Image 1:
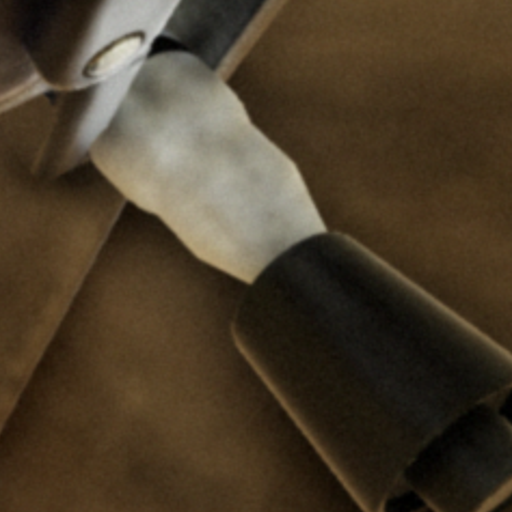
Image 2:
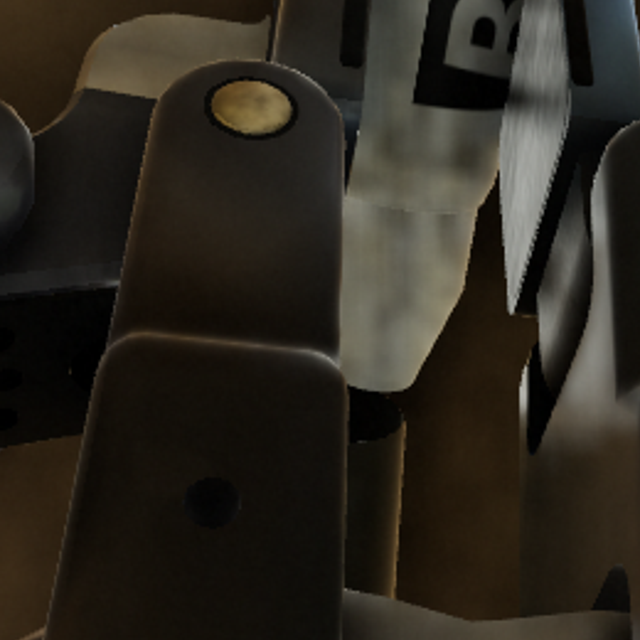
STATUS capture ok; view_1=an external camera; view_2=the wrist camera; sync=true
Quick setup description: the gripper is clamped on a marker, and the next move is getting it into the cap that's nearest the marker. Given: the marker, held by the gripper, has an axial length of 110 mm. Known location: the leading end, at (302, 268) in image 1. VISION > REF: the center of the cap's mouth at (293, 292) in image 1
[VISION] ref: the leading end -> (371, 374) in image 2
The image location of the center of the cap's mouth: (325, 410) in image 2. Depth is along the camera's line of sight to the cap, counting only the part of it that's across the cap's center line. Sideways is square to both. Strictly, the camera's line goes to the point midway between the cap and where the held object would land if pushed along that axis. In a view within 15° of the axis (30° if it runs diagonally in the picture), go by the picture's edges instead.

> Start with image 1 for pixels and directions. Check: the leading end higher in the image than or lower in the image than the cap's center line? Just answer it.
higher
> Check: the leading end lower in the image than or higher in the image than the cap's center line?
higher
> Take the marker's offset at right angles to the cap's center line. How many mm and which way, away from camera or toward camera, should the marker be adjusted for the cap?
4.0 mm toward the camera.
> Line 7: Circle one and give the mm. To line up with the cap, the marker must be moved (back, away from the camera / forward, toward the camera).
Forward, toward the camera, 4.0 mm
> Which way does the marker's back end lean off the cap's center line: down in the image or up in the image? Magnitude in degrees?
up, 1°
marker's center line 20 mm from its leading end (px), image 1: (191, 157)
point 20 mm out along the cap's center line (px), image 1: (176, 178)
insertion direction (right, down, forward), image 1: [0.53, 0.66, -0.53]
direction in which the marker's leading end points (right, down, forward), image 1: [0.52, 0.67, -0.53]
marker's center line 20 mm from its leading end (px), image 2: (405, 175)
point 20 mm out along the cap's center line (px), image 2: (355, 207)
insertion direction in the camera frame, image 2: [-0.15, 0.98, 0.16]
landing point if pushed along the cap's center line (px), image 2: (367, 405)
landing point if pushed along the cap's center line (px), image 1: (323, 287)
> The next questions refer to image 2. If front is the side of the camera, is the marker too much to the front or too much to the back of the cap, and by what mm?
Too much to the back, 2.7 mm.
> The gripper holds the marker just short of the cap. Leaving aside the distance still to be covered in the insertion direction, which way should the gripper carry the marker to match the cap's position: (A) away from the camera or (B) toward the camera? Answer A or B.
B
